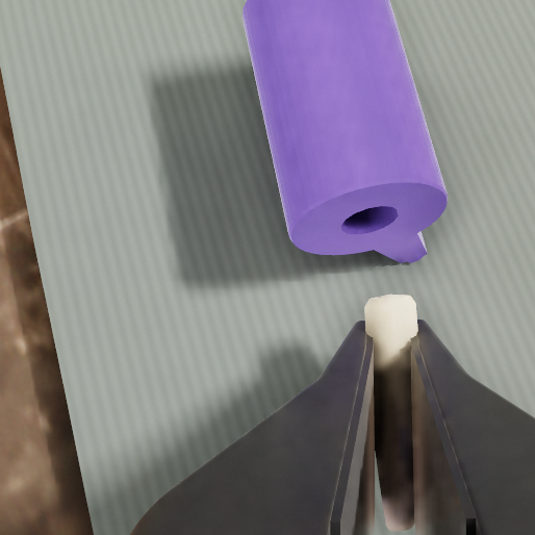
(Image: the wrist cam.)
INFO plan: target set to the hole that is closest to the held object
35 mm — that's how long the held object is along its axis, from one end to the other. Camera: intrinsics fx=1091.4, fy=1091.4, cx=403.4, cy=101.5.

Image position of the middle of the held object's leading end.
[389, 294]
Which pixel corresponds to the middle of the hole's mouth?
[369, 220]
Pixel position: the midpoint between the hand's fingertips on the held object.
[393, 357]
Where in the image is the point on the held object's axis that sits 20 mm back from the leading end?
[398, 425]
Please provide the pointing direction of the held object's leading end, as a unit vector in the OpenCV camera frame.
[-0.07, -0.97, 0.22]
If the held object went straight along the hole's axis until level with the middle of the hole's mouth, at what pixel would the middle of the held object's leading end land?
[370, 219]
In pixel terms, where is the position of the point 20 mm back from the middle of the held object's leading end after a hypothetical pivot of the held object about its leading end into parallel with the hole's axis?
[421, 418]
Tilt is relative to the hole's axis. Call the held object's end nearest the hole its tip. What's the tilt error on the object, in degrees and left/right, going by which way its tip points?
11° right
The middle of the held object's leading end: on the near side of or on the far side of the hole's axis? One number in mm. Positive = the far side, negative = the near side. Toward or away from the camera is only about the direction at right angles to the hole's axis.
0
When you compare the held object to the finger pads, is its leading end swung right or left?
left
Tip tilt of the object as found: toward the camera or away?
As found, the tip is tilted 16° toward the camera.
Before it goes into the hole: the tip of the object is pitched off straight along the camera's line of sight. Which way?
Toward the lens
